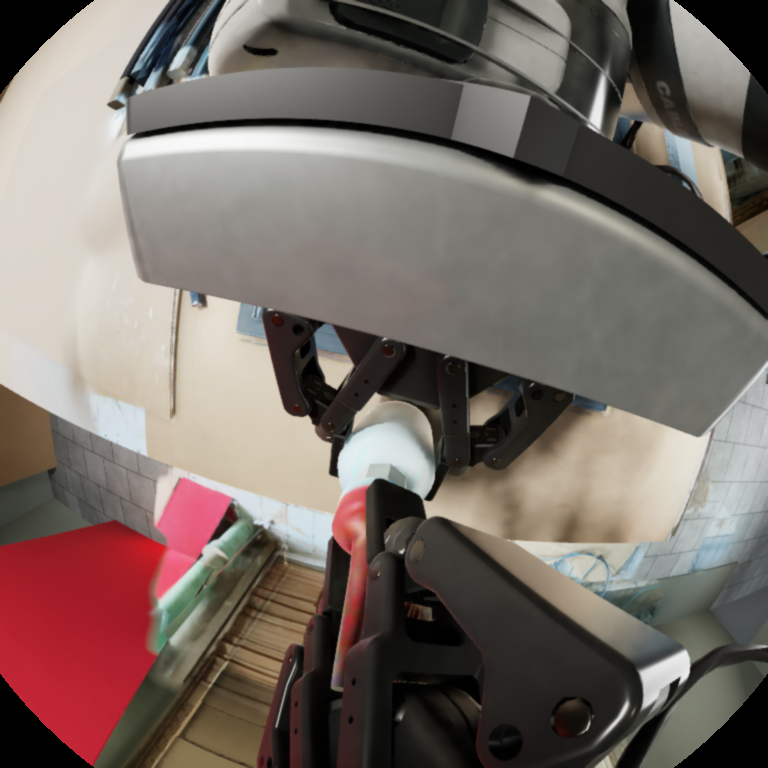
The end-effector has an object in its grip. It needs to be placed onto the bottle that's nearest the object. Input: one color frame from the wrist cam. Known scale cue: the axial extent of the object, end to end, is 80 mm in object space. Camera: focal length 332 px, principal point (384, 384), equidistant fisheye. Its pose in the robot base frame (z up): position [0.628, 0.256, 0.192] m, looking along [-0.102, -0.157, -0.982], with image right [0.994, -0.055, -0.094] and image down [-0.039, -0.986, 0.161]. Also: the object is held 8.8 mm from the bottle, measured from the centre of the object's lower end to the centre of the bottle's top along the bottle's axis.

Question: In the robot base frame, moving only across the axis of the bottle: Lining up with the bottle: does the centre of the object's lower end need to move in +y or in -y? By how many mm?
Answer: -y, 2 mm
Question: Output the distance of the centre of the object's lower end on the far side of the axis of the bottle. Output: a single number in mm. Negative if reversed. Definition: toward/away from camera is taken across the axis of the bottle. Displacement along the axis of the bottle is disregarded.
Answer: -2
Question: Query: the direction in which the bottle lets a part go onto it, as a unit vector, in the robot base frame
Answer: [0.00, 0.00, -1.00]
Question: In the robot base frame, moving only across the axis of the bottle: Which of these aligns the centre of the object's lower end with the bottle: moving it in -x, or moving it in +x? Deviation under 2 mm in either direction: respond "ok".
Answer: ok
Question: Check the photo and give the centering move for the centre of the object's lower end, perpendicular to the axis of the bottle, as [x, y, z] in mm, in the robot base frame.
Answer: [0.3, -2.2, 0.0]
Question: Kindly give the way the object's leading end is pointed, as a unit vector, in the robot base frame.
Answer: [0.00, 0.14, -0.99]
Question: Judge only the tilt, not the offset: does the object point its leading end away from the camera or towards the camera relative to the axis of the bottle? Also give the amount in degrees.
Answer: towards, 8°
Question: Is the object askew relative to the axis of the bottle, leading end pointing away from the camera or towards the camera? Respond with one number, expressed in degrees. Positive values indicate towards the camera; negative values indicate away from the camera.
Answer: 8
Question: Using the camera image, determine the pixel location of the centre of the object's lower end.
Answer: (375, 506)
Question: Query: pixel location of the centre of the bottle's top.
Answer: (378, 501)
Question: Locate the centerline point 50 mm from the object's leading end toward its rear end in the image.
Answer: (357, 603)
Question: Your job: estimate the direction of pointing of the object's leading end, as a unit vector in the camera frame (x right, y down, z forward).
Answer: [0.09, -0.30, 0.95]
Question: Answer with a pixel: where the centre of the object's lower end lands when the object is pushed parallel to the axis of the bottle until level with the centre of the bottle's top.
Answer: (377, 497)
